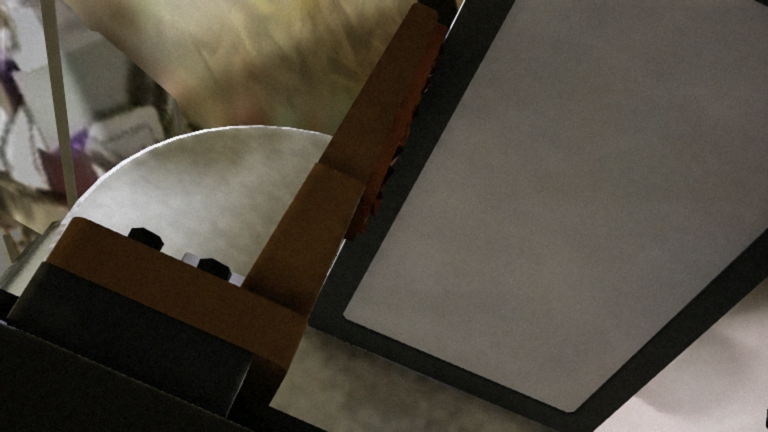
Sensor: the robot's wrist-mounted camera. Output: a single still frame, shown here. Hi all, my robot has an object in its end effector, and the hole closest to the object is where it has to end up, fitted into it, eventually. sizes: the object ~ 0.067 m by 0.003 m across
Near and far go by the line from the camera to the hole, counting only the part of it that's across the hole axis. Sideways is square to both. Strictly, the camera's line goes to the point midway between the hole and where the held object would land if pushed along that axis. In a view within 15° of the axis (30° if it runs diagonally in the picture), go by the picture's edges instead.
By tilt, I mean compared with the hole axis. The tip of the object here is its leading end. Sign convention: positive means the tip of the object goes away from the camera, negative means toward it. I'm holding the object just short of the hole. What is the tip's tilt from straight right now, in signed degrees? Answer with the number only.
2
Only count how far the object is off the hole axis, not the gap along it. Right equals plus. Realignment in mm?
-28 mm
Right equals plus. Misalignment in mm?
28 mm
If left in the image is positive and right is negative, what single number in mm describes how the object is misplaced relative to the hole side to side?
-28 mm
